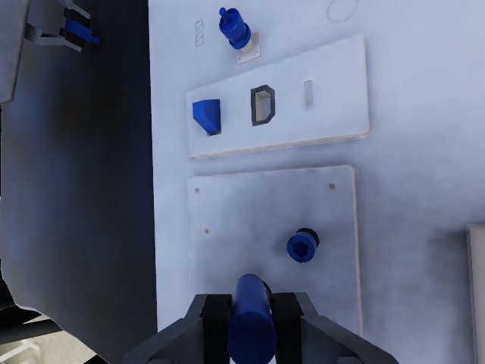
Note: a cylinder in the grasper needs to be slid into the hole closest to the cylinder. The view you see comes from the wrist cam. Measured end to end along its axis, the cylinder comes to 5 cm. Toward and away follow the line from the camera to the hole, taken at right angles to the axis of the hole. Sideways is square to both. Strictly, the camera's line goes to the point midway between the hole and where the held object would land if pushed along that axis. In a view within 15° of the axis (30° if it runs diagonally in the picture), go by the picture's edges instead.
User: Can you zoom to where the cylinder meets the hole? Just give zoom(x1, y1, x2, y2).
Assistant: zoom(150, 190, 320, 360)
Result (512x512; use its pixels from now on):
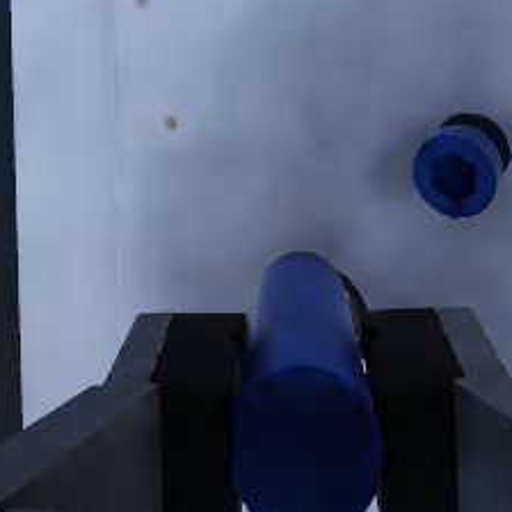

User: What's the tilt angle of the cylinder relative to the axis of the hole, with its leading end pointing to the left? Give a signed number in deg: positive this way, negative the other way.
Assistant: 13

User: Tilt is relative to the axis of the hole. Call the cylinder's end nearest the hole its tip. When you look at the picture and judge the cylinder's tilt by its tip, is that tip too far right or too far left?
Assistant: The tip is too far left.

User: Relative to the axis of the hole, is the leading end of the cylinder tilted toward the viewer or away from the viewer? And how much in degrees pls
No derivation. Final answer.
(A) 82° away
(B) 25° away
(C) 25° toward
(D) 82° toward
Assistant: B

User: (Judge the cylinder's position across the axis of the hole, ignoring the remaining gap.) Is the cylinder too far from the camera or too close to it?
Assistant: Too close to the camera, by 9.1 mm.

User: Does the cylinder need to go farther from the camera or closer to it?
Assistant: Farther from the camera, by 9.1 mm.

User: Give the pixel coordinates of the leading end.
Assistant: [301, 296]

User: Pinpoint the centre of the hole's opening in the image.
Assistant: [321, 316]

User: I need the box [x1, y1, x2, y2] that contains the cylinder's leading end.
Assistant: [258, 250, 344, 344]

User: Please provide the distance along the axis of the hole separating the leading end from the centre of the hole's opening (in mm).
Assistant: 12.2

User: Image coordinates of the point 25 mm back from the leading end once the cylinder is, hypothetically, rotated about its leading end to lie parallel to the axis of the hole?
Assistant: [230, 377]

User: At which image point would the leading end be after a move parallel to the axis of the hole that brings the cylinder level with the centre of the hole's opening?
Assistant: [326, 268]
